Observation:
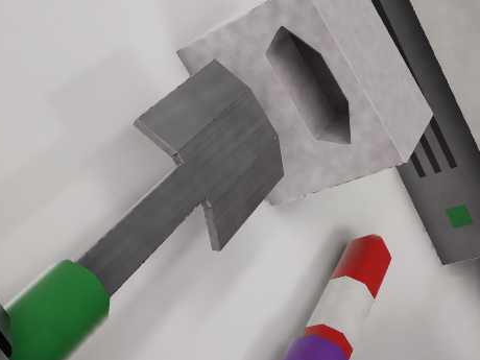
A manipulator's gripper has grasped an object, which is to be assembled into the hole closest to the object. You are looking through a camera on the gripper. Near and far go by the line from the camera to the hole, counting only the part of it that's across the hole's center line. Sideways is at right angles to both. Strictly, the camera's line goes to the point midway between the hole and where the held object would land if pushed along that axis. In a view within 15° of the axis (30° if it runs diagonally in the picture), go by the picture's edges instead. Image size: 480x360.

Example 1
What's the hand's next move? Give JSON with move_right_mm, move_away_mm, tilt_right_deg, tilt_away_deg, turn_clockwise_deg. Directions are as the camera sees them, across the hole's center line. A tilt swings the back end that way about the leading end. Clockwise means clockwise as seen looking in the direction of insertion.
{"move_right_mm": 7.5, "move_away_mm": -7.7, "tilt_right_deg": 1, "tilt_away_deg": 0, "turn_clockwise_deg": 0}
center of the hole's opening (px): (312, 88)
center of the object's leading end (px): (246, 119)
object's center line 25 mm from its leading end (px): (201, 162)
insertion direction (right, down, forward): [0.47, -0.47, 0.75]
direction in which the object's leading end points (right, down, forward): [0.49, -0.46, 0.74]
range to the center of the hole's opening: 21.9 cm
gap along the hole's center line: 22.1 mm
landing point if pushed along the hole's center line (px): (278, 86)
